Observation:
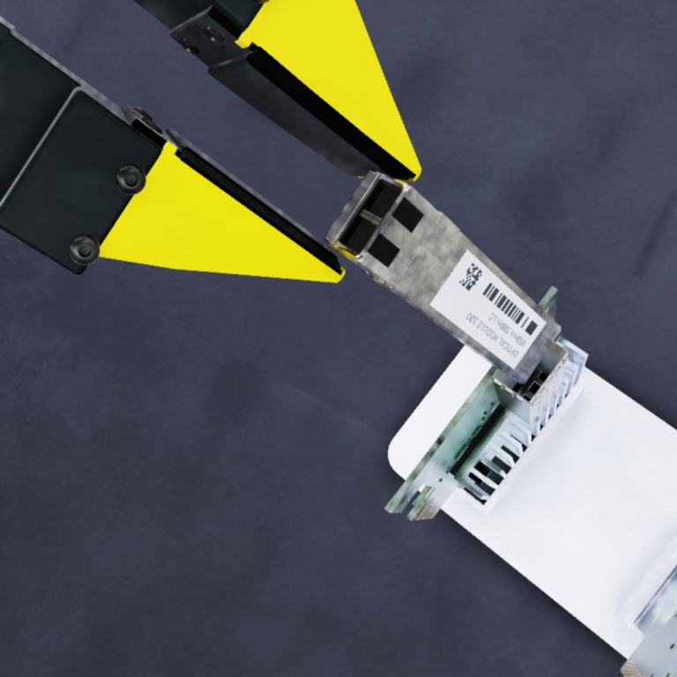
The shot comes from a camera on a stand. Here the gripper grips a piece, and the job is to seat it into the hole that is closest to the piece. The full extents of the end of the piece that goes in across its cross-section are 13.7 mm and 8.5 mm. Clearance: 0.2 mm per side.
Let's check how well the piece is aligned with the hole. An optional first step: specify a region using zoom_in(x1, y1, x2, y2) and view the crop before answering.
zoom_in(327, 100, 677, 450)
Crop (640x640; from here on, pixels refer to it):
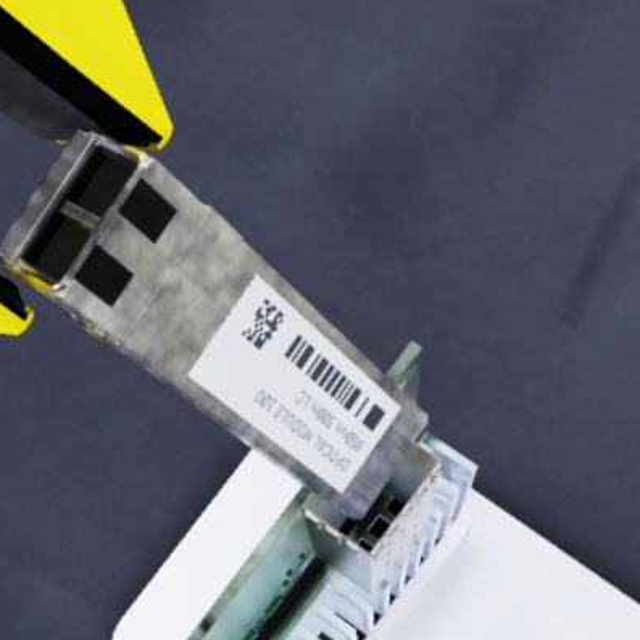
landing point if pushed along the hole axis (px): [368, 483]
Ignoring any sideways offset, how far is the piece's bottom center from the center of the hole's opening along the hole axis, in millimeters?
Hard to tell from nearly end-on: about 14 to 34 mm. A side view would help.
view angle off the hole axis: 9.7°
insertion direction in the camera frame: [0.23, 0.20, 0.95]
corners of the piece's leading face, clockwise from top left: [374, 387], [433, 419], [360, 524], [304, 489]
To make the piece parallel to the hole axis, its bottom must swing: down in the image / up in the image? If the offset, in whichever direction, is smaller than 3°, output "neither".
up
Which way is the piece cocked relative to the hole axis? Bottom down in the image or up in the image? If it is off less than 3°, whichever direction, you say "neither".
down
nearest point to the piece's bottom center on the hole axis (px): [369, 455]
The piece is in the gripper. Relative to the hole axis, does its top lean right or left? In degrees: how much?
left, 23.3°
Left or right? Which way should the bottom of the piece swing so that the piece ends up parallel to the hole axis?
left
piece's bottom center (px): [367, 454]
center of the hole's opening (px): [370, 483]
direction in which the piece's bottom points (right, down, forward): [0.59, 0.36, 0.72]
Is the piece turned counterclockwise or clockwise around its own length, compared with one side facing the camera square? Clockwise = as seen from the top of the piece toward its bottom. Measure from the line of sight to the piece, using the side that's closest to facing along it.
counterclockwise
